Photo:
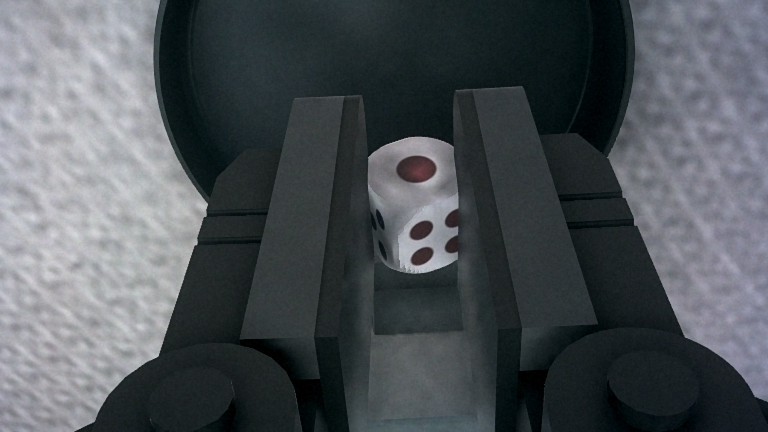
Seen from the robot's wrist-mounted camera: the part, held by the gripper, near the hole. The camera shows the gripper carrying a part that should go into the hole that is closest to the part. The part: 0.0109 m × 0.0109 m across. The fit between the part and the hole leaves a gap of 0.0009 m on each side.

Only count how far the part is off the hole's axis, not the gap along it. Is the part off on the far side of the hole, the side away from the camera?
No

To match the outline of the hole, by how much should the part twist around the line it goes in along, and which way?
Clockwise, 21.4°.

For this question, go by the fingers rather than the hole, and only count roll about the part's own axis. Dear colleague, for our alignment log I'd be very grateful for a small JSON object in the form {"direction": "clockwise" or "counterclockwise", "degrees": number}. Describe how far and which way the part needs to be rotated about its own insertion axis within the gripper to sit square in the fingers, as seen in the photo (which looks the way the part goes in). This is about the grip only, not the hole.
{"direction": "clockwise", "degrees": 23.0}

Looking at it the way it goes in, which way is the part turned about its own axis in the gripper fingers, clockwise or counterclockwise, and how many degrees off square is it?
23.0° counterclockwise
